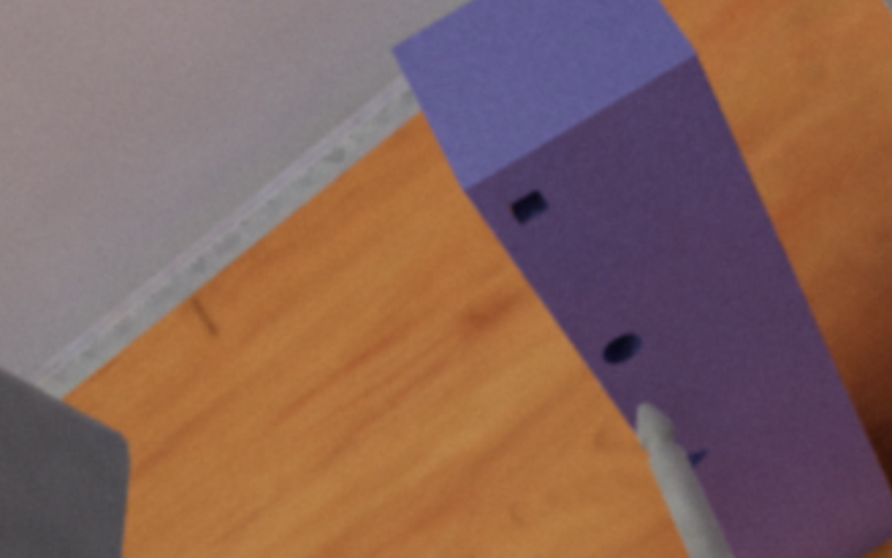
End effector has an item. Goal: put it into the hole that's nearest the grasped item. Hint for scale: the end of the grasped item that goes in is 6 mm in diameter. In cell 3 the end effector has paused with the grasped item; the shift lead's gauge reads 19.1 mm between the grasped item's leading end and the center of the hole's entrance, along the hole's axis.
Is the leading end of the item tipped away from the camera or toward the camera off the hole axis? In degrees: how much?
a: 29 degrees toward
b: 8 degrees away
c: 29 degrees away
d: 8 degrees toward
b

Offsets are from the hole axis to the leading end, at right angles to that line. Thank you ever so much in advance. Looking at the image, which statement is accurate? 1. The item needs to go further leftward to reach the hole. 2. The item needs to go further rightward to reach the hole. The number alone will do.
2

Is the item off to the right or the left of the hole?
It's off to the left.

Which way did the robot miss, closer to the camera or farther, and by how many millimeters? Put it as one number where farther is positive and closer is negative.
-9.7 mm

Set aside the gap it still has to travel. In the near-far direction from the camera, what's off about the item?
It's too near the camera.

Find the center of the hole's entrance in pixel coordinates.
[622, 348]

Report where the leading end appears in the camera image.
[643, 406]

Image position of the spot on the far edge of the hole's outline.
[628, 359]

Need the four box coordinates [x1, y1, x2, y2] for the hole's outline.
[602, 334, 641, 363]

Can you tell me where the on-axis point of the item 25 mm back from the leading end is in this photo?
[694, 519]

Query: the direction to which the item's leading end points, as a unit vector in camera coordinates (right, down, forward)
[-0.27, -0.61, 0.74]

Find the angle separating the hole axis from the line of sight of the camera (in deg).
55 degrees

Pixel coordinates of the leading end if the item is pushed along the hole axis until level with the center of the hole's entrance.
[599, 324]

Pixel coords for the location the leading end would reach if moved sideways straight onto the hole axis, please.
[666, 429]

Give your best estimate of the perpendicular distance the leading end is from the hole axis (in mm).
9.8 mm
